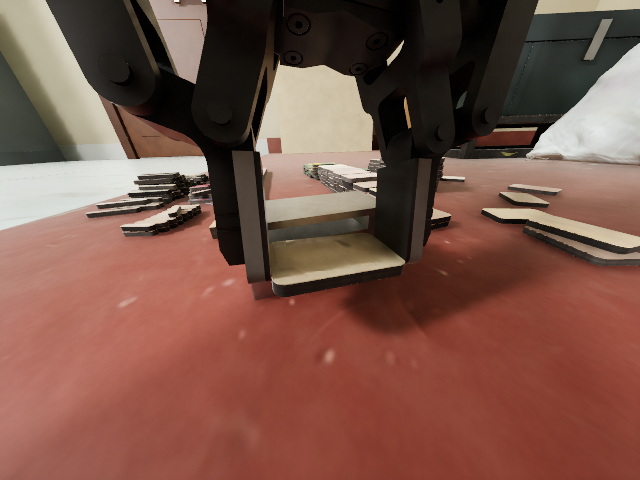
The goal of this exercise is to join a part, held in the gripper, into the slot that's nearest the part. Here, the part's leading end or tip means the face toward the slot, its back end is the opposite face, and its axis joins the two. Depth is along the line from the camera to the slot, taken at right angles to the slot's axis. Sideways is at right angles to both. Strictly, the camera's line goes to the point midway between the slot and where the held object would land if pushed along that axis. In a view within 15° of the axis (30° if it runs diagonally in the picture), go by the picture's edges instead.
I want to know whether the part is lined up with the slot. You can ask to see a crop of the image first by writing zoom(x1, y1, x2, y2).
zoom(220, 160, 400, 340)
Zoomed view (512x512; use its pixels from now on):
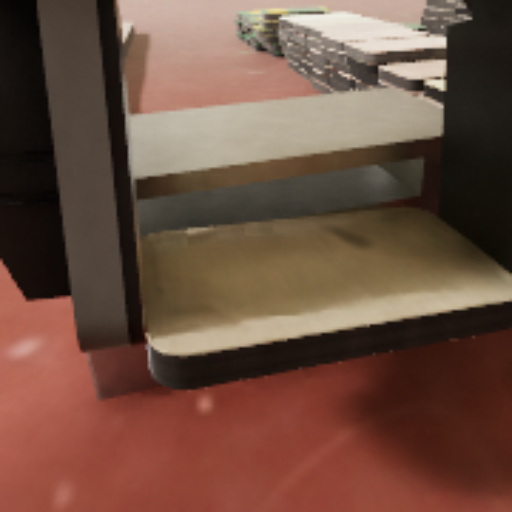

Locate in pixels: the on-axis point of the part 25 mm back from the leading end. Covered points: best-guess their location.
[354, 322]

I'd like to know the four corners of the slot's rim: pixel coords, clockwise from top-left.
[119, 203], [424, 157], [420, 195], [127, 245]

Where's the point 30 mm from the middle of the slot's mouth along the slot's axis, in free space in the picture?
[367, 303]

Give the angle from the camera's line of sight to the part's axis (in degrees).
32 degrees

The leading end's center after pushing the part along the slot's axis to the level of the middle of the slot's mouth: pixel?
[284, 225]

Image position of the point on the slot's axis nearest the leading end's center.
[289, 204]

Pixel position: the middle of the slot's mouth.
[284, 199]

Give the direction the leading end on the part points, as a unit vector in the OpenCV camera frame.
[-0.31, -0.43, 0.85]

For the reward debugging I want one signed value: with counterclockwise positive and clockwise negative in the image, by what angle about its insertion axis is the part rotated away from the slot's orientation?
-4°

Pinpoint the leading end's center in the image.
[288, 231]

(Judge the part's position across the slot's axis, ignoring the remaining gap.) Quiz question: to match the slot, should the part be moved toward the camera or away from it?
Toward it

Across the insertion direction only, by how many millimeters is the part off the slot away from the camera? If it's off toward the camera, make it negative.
+3.9 mm

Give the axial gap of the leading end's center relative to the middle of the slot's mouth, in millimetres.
2.4 mm

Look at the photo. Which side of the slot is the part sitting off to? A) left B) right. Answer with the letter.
A

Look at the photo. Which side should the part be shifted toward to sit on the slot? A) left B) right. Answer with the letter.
B

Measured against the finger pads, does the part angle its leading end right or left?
left
